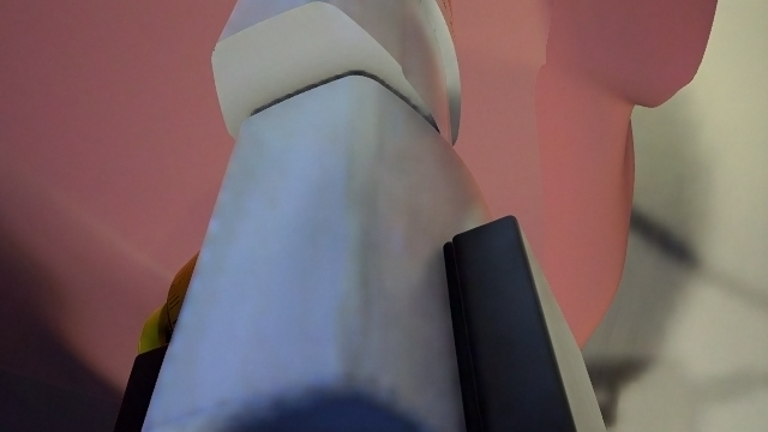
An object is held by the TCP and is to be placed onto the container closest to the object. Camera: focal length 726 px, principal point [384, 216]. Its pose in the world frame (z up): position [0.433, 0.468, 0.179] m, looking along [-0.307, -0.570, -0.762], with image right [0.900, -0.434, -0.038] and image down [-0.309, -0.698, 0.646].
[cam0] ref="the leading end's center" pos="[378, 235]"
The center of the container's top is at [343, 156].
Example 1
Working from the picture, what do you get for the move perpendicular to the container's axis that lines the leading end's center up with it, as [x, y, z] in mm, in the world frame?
[-0.1, 10.6, 0.0]

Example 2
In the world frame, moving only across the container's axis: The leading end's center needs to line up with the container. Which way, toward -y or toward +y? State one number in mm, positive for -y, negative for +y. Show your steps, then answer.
Move to the right ≈ -5.6 mm, along [0.85, -0.52, 0.00]
Move away from the viewer ≈ -9.0 mm, along [-0.52, -0.85, 0.00]
y: -5.6 × -0.52 + -9.0 × -0.85 = 10.6 mm
=> -10.6

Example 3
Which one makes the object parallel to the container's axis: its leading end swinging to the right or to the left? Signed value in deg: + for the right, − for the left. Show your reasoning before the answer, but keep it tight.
Leading end at [378, 235]
20 mm back along its center line: [378, 350]
If it were straight, that would be at [371, 355]
The difference has a component of 6.9 px to the right
At about 9.06 px/mm, that's 6.9 / 9.06 = 0.8 mm
Its tail end leans asin(0.8 / 20) = 2° that way, so its leading end points to the left
=> 2

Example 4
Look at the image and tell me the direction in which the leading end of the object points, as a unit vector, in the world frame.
[-0.06, -0.02, -1.00]

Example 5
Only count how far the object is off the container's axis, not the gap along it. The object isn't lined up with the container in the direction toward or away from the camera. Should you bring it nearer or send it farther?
Nearer

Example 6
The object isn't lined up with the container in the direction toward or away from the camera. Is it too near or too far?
Too far

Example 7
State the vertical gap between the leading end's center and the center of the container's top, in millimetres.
4.4 mm

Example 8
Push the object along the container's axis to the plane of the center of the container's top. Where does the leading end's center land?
[380, 213]

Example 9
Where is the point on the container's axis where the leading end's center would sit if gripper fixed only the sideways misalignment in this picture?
[340, 176]
